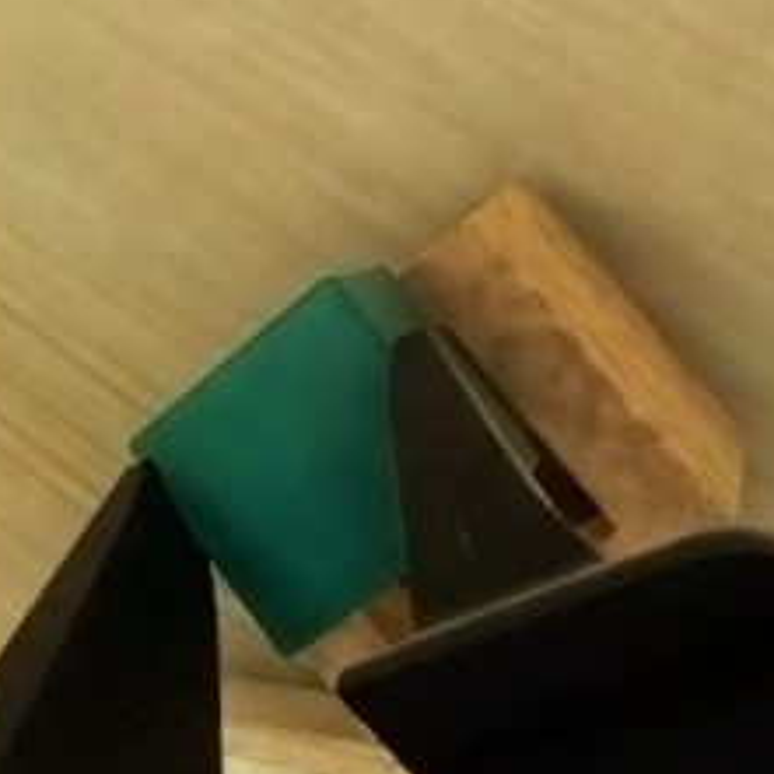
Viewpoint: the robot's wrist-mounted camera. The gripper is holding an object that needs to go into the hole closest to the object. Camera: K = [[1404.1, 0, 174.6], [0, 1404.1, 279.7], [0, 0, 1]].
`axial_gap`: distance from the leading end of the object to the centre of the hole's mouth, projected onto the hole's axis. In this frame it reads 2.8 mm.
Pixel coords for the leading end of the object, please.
(362, 433)

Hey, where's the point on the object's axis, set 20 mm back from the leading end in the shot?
(317, 464)

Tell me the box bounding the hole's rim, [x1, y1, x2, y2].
[248, 320, 619, 669]

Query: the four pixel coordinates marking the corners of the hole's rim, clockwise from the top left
(248, 471), (443, 320), (619, 531), (406, 669)

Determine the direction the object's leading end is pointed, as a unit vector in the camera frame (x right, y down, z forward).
[0.39, -0.08, 0.92]

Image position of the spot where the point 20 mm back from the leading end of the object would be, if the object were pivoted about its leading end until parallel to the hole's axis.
(316, 484)

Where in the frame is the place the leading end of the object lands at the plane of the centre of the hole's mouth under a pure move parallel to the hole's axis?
(368, 427)

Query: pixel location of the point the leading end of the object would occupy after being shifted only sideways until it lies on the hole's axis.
(419, 507)

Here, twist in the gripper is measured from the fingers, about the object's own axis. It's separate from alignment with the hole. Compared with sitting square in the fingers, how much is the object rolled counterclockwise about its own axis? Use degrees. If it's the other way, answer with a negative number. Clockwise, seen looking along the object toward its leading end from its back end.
12

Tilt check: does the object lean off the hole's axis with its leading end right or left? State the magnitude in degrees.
0°

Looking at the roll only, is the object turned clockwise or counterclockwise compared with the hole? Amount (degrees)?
0°

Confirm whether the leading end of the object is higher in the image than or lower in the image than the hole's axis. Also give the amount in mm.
Higher, 9 mm

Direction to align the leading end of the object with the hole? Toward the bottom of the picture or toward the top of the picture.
Down

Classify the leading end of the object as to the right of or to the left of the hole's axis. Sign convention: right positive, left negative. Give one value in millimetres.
-8

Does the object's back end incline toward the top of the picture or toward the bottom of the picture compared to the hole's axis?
Up

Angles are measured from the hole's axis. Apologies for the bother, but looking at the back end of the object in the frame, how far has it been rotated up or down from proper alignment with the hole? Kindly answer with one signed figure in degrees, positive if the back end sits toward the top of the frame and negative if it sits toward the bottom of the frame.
+7°

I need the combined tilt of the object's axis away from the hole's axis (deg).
7°
